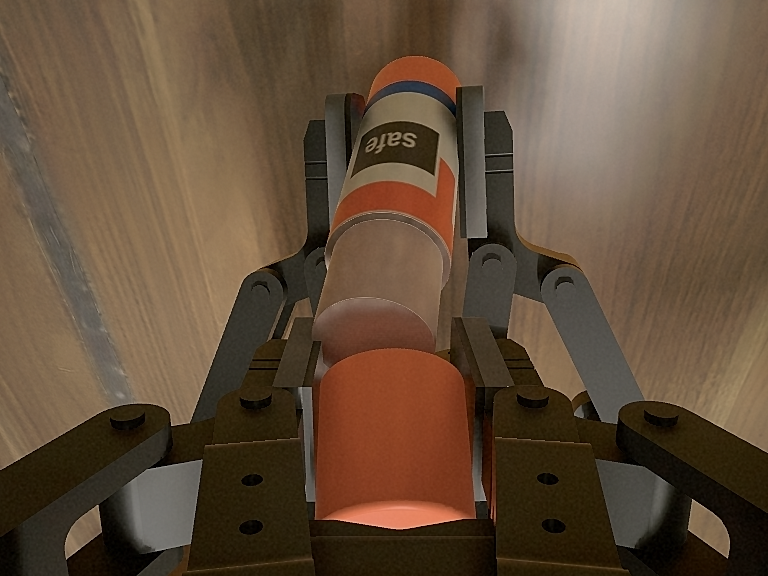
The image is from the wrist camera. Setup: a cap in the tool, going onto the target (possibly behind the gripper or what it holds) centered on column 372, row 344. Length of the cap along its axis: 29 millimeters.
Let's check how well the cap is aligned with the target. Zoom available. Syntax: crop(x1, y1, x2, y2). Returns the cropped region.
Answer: crop(200, 196, 580, 576)
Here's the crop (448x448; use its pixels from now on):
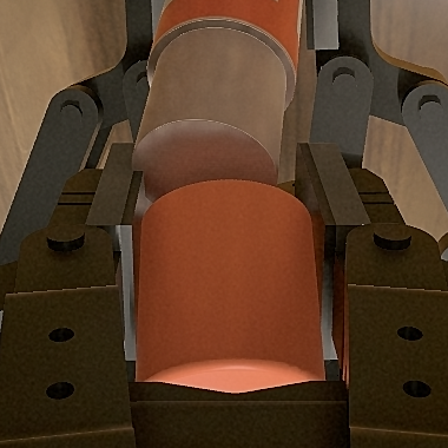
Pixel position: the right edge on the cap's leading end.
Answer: [310, 230]
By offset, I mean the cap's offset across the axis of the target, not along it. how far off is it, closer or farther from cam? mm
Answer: farther, 4.4 mm
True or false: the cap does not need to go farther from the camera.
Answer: True
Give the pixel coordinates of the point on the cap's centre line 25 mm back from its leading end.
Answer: [230, 380]
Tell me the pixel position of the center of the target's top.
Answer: [203, 174]
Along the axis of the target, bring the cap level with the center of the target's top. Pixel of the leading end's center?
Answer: [230, 197]
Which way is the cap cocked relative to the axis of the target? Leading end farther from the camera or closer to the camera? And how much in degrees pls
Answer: Closer, 8 deg
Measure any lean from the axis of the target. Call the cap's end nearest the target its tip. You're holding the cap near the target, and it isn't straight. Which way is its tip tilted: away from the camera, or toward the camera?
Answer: toward
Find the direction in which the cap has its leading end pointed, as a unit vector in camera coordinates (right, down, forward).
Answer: [-0.01, -0.77, 0.63]
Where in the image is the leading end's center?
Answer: [226, 227]
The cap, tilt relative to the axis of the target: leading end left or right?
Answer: Left
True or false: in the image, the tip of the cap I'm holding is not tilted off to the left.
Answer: False
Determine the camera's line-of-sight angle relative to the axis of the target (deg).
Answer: 47 deg
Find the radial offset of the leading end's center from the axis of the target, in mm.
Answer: 6.6 mm
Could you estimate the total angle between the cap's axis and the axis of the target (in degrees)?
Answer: 12 deg
